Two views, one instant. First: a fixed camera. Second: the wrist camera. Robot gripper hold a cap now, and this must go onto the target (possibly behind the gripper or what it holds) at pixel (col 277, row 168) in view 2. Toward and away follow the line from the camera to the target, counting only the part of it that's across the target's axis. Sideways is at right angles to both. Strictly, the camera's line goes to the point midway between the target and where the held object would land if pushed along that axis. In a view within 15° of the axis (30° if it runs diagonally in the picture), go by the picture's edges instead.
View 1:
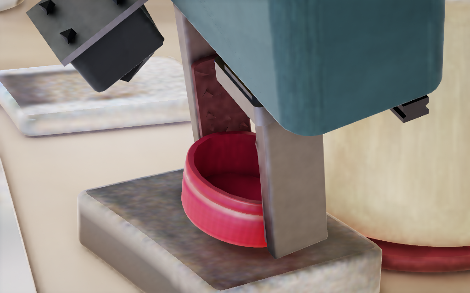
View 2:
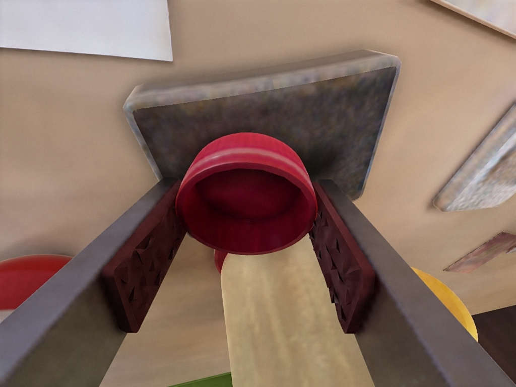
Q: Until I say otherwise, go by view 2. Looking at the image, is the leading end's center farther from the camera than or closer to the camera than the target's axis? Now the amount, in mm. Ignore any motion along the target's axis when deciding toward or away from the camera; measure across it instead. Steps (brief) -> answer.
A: View 2: leading end at (249, 181), target at (277, 168)
View 1: leading end at (242, 212), target at (226, 216)
Let g be the gap along the axis, d the offset away from view 2's camera, and s the offset to the right in view 2
s ≈ -11.7 mm
In view 2 it looks -1.0 mm out along the axis: 0.62 g + 0.78 d + 0.09 s = -1.0
In view 1 it looks 1.6 mm out along the axis: 0.91 g + 0.31 d + 0.27 s = 1.6
Solving: g = 7.1 mm, d = -5.6 mm
Final answer: 5.6 mm closer

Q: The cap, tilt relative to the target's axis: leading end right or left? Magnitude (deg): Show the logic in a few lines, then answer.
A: Leading end at (249, 181)
10 mm back along its center line: (247, 201)
If it were straight, that would be at (255, 199)
The difference has a component of 7.3 px left
At about 3.13 px/mm, that's 7.3 / 3.13 = 2.3 mm
Its tail end leans asin(2.3 / 10) = 13° that way, so its leading end points right
Final answer: 13° right
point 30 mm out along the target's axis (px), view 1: (229, 129)
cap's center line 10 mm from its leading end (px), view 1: (248, 185)
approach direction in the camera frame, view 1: [-0.03, 0.93, 0.36]
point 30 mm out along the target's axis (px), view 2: (308, 225)
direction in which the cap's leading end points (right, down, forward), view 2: [0.01, -0.69, 0.73]
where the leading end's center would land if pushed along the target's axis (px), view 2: (245, 170)
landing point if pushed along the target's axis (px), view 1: (242, 232)
